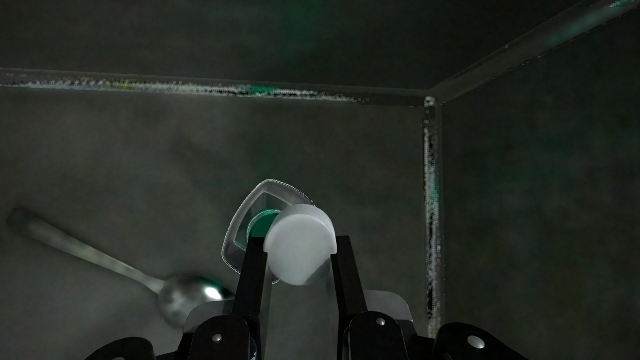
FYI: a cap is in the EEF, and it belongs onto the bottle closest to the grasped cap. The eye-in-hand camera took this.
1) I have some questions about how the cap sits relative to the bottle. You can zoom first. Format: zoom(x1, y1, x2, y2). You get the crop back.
zoom(230, 150, 390, 310)
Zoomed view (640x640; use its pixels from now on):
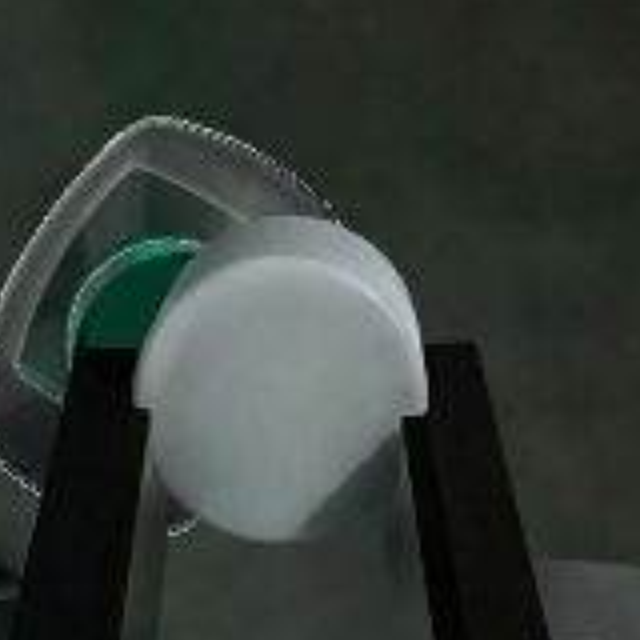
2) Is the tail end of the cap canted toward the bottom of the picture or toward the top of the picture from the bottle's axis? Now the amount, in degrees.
7.7° down
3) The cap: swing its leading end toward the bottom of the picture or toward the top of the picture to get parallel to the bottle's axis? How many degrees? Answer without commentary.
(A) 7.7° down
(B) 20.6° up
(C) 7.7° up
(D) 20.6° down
A
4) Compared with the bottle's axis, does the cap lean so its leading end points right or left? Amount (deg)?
11.5° right
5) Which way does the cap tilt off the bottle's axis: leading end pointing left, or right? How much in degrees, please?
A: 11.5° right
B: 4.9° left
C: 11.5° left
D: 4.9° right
A
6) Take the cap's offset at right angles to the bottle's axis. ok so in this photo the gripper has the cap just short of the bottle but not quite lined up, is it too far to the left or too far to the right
too far to the right
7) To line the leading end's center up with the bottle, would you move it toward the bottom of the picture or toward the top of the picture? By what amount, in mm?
2 mm down
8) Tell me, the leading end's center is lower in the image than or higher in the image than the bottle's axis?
Higher
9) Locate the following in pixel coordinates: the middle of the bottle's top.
[183, 361]
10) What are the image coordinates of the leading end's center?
[289, 343]
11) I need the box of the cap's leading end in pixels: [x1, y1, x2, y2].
[159, 214, 419, 468]
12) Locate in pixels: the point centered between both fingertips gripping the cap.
[281, 431]
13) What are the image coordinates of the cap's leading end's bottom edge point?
[289, 468]
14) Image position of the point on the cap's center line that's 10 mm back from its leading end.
[284, 374]
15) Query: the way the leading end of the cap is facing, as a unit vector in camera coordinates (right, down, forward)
[-0.01, -0.11, 0.99]
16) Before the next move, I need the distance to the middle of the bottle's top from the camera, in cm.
13.6 cm
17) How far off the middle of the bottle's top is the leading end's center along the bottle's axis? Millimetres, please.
Unclear when looking along the axis: roughly 0 to 7 mm. A side view would help.
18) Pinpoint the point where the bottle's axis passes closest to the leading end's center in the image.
[188, 369]
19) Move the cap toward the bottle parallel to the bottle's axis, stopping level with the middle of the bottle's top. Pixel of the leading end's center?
[280, 336]
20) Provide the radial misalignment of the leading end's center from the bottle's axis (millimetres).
9
